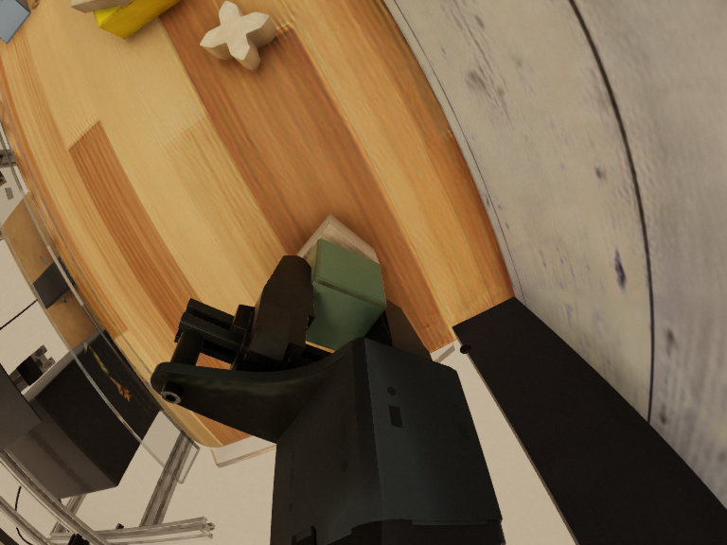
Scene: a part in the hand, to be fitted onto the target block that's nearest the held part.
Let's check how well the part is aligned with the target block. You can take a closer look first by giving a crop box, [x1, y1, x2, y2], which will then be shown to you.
[250, 200, 420, 370]
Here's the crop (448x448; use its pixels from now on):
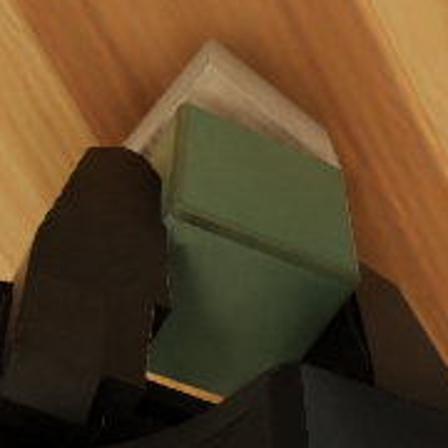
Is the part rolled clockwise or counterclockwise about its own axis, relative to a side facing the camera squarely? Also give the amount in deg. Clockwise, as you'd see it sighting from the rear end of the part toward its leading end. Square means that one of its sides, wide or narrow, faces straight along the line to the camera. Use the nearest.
26° clockwise
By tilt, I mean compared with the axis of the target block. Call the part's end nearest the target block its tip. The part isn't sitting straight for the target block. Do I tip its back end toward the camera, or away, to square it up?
Toward
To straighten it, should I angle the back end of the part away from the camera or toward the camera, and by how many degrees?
Toward the camera, 16 degrees
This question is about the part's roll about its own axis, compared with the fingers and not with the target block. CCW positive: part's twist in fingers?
+2°
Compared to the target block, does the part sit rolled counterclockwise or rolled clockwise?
Counterclockwise
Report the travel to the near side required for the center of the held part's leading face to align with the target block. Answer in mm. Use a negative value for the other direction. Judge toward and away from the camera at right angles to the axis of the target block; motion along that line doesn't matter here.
0.4
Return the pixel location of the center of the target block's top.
(222, 183)
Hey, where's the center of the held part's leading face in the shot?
(223, 201)
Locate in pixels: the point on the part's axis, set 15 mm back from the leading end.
(222, 259)
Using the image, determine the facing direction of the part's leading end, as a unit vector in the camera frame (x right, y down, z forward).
[-0.06, -0.57, 0.82]
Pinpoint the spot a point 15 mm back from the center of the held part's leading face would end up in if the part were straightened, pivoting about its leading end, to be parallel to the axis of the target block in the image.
(222, 234)
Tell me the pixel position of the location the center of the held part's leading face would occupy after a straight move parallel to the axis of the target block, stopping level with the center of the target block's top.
(223, 185)
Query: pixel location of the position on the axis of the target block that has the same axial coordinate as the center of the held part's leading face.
(222, 199)
